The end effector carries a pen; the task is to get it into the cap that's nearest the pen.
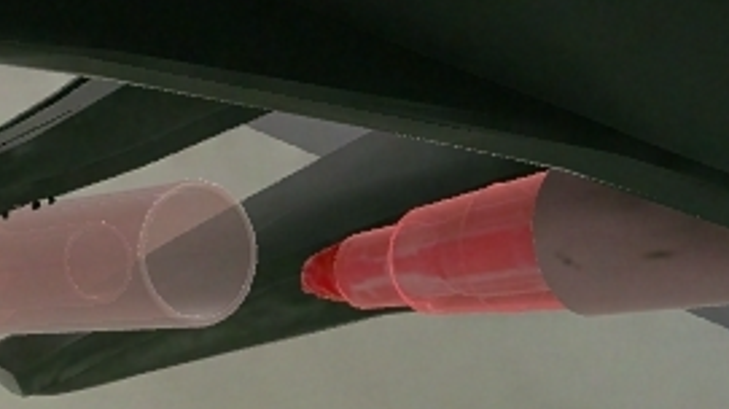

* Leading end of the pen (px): [304, 277]
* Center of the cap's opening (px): [198, 253]
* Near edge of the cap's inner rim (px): [145, 256]
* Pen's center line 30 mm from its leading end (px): [631, 224]
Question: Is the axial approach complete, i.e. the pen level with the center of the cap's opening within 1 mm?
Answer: No
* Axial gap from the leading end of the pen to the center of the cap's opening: 5 mm
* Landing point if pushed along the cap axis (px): [267, 279]
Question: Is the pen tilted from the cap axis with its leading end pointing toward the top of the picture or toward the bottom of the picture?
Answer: Down
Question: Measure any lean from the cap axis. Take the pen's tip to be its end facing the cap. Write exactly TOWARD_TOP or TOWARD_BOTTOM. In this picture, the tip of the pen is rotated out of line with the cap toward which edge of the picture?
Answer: TOWARD_BOTTOM
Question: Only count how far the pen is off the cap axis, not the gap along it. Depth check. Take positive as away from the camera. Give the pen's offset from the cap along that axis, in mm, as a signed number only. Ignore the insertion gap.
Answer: +7
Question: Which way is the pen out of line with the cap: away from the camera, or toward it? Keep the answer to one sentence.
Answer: It is out of line away from the camera.
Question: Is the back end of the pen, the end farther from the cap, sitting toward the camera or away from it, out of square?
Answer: Away from it
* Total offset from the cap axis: 8 mm
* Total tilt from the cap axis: 6°
